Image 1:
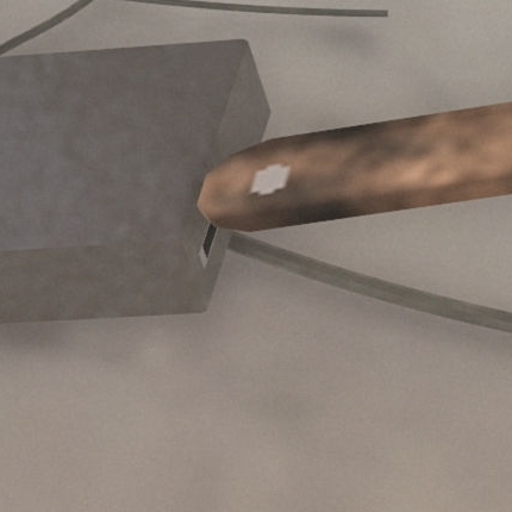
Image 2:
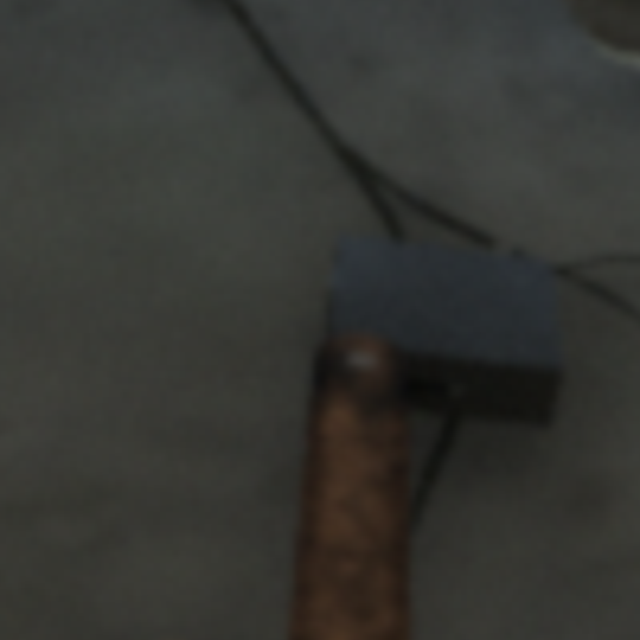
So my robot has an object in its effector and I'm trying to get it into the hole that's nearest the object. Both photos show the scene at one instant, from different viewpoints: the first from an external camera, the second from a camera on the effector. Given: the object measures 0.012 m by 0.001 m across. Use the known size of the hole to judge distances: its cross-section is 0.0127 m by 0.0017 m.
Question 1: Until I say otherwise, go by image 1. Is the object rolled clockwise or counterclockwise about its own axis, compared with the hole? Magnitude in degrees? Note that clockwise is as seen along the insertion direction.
2° counterclockwise
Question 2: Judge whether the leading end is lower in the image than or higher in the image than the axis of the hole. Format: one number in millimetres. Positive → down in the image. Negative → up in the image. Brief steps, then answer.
Leading end at x=203, y=193, hole at x=218, y=209
Gap along the axis ≈ 2.0 mm
Pushed straight in, it lands at x=183, y=194
Its miss has a component of 17.5 px up in the image
Scale that way ≈ 10.28 px/mm
Offset = 17.5 / 10.28 = 1.7 mm
=> -1.7
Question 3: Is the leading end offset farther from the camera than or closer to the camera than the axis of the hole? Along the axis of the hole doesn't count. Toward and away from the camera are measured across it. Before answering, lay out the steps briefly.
Image 1: leading end at x=203, y=193, hole at x=218, y=209
Image 2: leading end at x=362, y=338, hole at x=404, y=384
Let g be the gap along the axis, d the offset away from image 1's camera, and s the offset downward in image 1
s ≈ -1.7 mm
In image 1 it looks -1.3 mm out along the axis: 0.94 g + 0.33 d = -1.3
In image 2 it looks -5.4 mm across the axis (right is positive): 0.68 d - 0.73 s = -5.4
Solving: g = 2.0 mm, d = -9.8 mm
=> closer
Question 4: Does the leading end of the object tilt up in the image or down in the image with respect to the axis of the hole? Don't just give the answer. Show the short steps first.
Leading end at x=203, y=193
20 mm back along its center line: x=395, y=164
If it were straight, that would be at x=402, y=180
The difference has a component of 16.5 px up in the image
At about 10.62 px/mm, that's 16.5 / 10.62 = 1.6 mm
Its back end leans asin(1.6 / 20) = 5° that way, so its leading end points down in the image
=> down
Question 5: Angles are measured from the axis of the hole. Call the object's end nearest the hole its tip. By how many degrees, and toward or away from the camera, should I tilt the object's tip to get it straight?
5 degrees, toward the camera.
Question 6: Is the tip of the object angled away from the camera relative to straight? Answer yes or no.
yes
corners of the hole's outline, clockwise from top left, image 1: x=230, y=161, x=234, y=174, x=207, y=259, x=202, y=246
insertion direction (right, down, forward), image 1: [-0.96, 0.04, 0.28]
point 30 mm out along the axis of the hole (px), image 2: x=403, y=524
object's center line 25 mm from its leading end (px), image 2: x=358, y=432
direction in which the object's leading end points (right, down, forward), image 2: [-0.15, -0.38, 0.91]
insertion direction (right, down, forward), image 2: [-0.13, -0.48, 0.87]
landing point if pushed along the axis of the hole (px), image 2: x=363, y=330
